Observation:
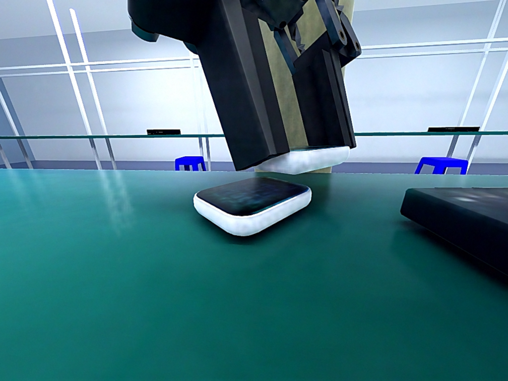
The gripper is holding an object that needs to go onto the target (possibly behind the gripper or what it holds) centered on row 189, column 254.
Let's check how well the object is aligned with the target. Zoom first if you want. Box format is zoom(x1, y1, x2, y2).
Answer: zoom(150, 40, 450, 340)
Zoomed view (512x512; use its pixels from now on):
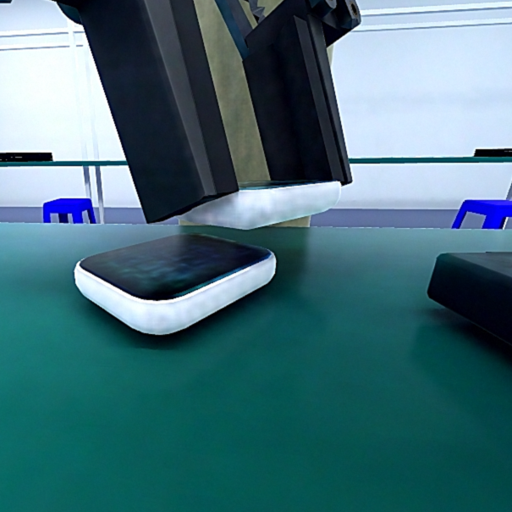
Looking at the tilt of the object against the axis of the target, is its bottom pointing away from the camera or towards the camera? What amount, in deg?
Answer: 3° towards
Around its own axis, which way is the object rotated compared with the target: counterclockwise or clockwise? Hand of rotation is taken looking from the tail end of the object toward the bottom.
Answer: Clockwise
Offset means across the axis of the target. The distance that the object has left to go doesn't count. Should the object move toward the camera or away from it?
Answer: toward
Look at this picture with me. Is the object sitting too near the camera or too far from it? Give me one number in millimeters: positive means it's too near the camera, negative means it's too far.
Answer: -19.9 mm
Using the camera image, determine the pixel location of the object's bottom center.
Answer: (251, 218)
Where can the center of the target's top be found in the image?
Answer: (179, 255)
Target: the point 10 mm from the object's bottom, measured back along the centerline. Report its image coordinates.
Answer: (252, 185)
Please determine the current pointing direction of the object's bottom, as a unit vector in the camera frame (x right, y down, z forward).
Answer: [0.05, 0.96, 0.27]
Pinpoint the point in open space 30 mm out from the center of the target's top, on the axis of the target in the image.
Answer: (177, 133)
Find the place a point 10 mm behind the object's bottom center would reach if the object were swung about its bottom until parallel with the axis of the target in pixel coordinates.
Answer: (253, 185)
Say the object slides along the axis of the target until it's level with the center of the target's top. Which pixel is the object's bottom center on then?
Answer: (250, 237)
